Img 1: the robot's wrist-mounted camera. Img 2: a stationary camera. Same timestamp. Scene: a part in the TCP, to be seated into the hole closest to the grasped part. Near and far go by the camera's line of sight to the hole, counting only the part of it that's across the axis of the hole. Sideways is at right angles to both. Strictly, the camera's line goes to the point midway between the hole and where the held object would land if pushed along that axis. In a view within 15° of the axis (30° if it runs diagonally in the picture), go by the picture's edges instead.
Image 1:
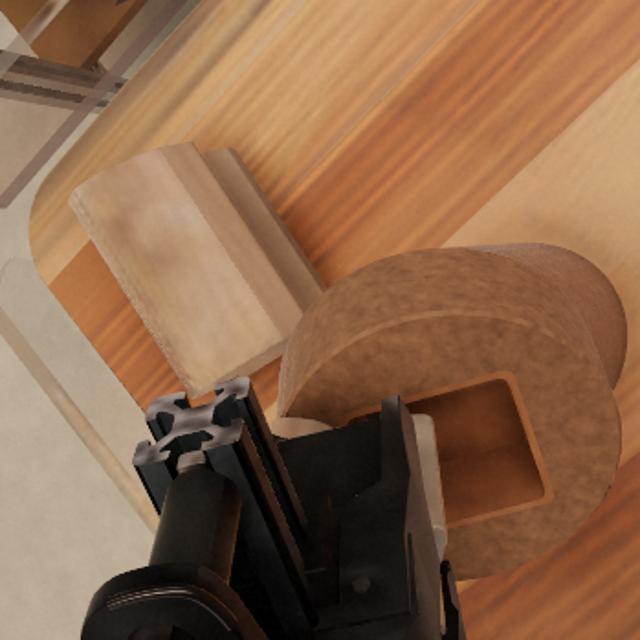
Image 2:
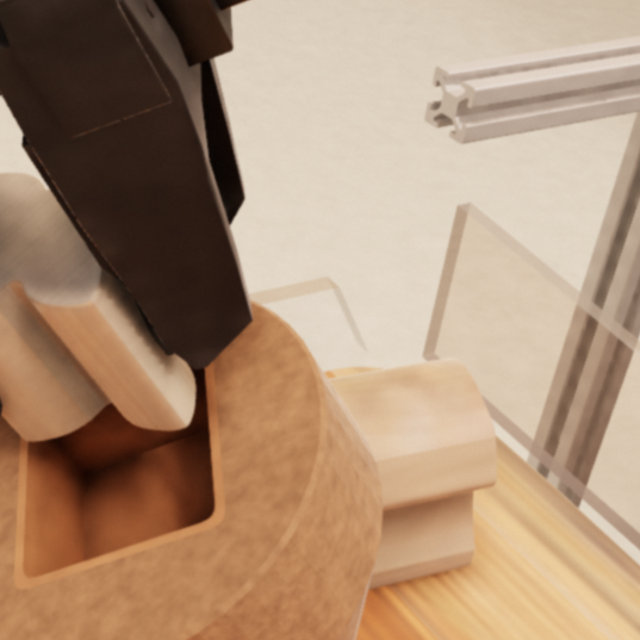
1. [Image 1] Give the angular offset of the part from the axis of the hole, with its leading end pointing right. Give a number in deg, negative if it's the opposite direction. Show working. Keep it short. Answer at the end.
Leading end at (355,477)
10 mm back along its center line: (356,522)
If it were straight, that would be at (356,523)
The difference has a component of 0.5 px left
At about 6.88 px/mm, that's 0.5 / 6.88 = 0.1 mm
Its rear end leans asin(0.1 / 10) = 1° that way, so its leading end points right
Answer: 1

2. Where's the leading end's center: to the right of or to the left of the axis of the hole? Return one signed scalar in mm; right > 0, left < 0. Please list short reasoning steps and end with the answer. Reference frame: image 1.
Leading end at (355,477), hole at (448,460)
Gap along the axis ≈ 1.7 mm
Pushed straight in, it lands at (355,470)
Its miss has a component of 93.8 px left
Scale that way ≈ 6.48 px/mm
Offset = 93.8 / 6.48 = 14.5 mm
Answer: -14.5

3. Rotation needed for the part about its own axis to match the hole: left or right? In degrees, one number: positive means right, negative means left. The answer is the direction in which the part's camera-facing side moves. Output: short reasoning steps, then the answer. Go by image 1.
Across its leading end, its midline runs from (276,481) to (434,473)
Matched to the hole, that would run from (282,498) to (430,456)
So it's rolled about 17° right
Answer: -17

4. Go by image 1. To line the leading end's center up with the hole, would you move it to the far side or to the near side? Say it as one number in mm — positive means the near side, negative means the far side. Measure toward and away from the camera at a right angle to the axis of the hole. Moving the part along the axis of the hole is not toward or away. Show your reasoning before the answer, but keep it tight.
Image 1: leading end at (355,477), hole at (448,460)
Image 2: leading end at (127,358), hole at (115,461)
Let g be the gap along the axis, d the offset away from image 1's camera, and s the offset to the right in image 1
s ≈ -14.5 mm
In image 1 it looks 0.7 mm out along the axis: 0.65 g + 0.76 d + 0.05 s = 0.7
In image 2 it looks 9.8 mm across the axis (right is positive): -0.71 d - 0.71 s = 9.8
Solving: g = 1.4 mm, d = 0.7 mm
Answer: 0.7
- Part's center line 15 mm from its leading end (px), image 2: (70,284)
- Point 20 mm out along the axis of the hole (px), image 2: (30,366)
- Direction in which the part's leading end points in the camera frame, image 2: [0.46, 0.62, 0.63]
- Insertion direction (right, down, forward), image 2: [0.47, 0.61, 0.63]
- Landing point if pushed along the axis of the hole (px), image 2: (133,365)
